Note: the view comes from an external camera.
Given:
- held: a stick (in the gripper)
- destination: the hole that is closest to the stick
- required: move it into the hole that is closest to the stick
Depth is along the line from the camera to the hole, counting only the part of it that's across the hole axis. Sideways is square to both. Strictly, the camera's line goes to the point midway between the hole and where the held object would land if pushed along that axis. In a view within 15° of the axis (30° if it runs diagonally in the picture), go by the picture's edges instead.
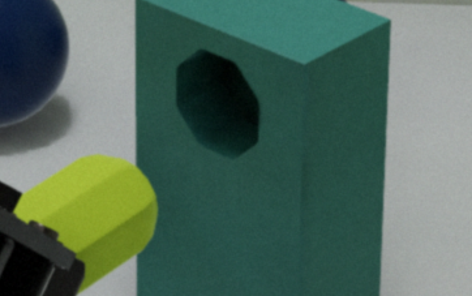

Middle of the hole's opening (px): [217, 104]
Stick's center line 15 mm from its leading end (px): [70, 231]
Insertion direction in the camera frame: [0.69, -0.32, 0.65]
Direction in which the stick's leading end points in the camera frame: [0.64, -0.37, 0.68]
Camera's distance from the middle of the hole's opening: 48.3 cm
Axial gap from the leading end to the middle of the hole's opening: 2.81 cm
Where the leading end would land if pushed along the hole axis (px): [236, 136]
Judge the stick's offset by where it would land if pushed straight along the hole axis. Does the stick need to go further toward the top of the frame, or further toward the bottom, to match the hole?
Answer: Further toward the top
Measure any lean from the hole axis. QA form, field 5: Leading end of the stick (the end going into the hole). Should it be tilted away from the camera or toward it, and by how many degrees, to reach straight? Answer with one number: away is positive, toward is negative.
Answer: -1.8°
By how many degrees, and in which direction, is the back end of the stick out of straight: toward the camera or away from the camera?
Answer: 1.8°, toward the camera
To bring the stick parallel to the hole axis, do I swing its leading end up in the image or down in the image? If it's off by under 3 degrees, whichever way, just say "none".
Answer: Down
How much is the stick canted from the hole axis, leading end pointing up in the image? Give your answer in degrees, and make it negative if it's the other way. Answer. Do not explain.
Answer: 4.1
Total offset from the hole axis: 0.66 cm
